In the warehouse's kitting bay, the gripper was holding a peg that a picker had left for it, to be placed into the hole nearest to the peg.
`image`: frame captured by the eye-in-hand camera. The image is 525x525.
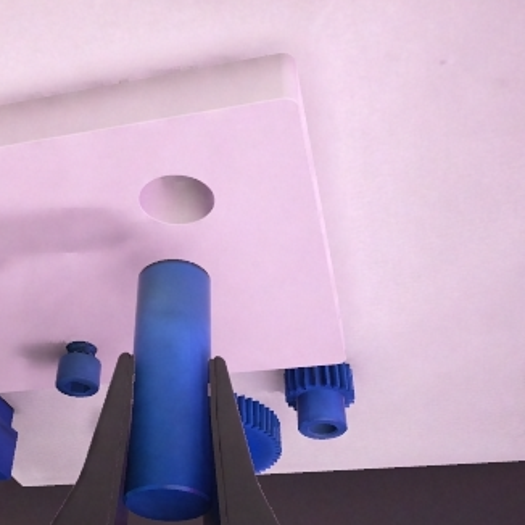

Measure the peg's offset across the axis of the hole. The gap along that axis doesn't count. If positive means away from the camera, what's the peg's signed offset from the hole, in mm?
+7.1 mm
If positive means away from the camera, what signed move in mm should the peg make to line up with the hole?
-7.1 mm
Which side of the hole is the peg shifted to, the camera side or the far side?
The far side, 7.1 mm.
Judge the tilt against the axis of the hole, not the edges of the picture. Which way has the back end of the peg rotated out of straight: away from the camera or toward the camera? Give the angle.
Toward the camera, 2°
